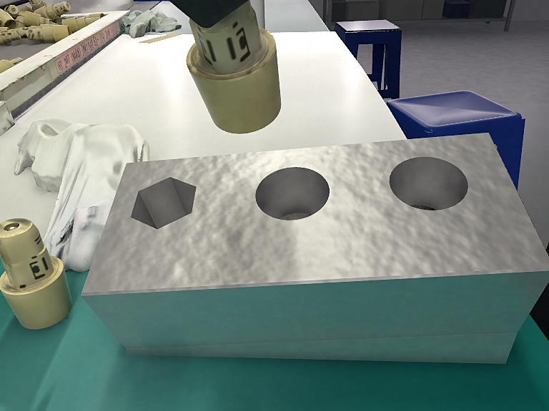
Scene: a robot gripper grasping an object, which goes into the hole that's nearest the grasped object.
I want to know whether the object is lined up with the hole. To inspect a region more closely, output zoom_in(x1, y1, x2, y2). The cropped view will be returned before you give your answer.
zoom_in(120, 0, 440, 320)
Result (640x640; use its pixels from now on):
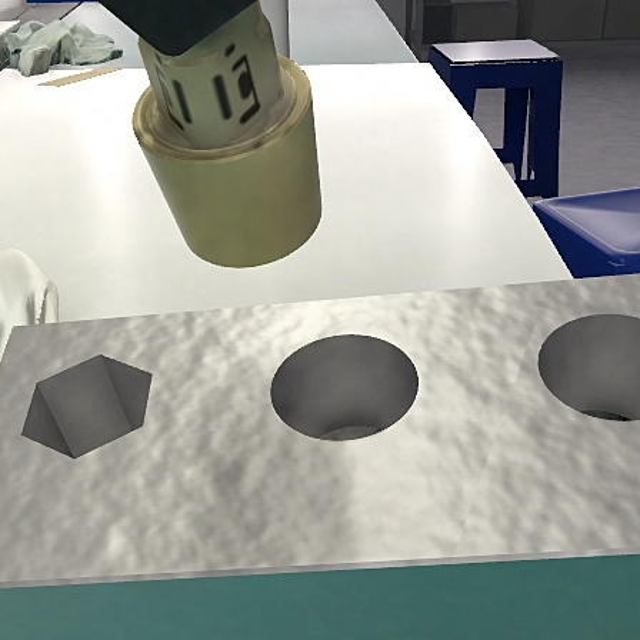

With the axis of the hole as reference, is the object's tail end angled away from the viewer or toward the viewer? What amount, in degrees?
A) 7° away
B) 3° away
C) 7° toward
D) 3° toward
C

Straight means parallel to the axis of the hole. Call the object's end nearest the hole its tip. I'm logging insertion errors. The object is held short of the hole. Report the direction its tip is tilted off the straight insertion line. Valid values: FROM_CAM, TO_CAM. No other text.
FROM_CAM

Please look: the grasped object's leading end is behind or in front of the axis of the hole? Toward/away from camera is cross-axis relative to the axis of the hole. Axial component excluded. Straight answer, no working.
Behind

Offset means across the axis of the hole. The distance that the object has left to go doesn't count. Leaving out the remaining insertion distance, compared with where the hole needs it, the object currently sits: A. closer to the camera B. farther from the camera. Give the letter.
B

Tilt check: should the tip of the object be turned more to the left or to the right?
left

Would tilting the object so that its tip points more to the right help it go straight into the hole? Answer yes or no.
no

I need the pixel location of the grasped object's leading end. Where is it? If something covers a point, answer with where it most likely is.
(252, 218)

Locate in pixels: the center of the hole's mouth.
(343, 384)

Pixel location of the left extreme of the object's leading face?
(182, 232)

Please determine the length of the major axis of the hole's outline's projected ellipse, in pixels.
149

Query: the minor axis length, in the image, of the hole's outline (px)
105

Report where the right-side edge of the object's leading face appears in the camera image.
(322, 203)

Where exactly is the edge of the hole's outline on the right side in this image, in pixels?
(417, 372)

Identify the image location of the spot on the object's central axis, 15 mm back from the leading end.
(228, 131)

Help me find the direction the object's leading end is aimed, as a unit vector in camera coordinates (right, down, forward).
[0.15, 0.56, 0.82]

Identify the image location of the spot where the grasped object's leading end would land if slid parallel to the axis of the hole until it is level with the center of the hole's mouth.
(284, 379)

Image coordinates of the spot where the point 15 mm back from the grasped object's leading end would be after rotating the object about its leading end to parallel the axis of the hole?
(232, 121)

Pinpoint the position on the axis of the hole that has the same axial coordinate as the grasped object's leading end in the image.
(322, 220)

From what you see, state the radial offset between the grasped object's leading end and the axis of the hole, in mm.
10
